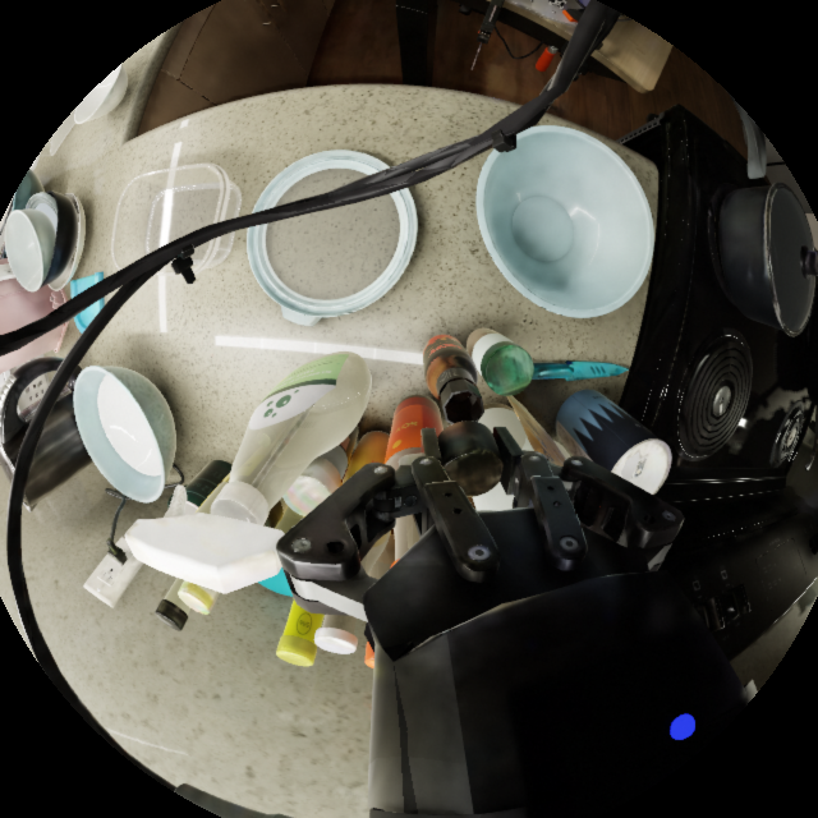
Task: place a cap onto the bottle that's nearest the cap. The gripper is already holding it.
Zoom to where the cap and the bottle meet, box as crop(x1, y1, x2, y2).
crop(390, 360, 550, 520)
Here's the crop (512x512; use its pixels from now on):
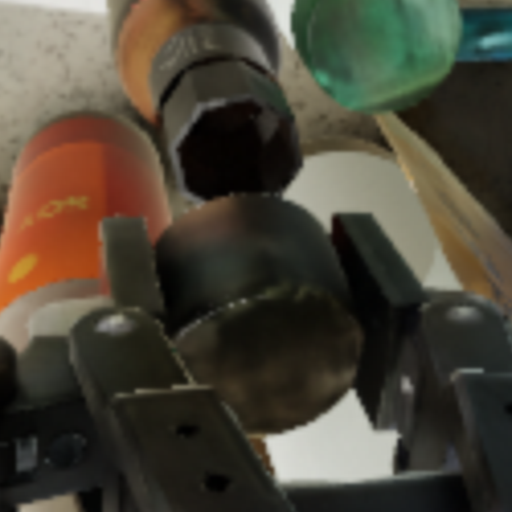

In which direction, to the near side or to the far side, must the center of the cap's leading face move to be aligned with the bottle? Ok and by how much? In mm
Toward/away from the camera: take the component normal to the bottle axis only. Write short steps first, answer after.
Leading end at [239, 271], bottle at [237, 156]
Gap along the axis ≈ 35.9 mm
Pushed straight on, it lands at [215, 184]
Its miss has a component of 20.1 px to the far side
Scale that way ≈ 4.4 px/mm
Offset = 20.1 / 4.4 = 4.6 mm
Final answer: Near side, 4.6 mm

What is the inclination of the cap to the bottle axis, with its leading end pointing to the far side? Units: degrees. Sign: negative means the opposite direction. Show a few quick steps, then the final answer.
If it were straight, the cap would be seen about 31° from end-on
It's seen about 41° from end-on
Its back end leans 41 - 31 = 10° to the far side, so its leading end points to the near side
Final answer: -10

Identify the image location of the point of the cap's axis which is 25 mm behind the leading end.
[262, 373]

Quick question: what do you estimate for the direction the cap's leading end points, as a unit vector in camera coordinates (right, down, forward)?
[-0.01, -0.54, 0.84]

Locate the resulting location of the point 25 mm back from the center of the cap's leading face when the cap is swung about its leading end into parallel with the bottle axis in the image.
[261, 353]

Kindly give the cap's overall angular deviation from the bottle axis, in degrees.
9°
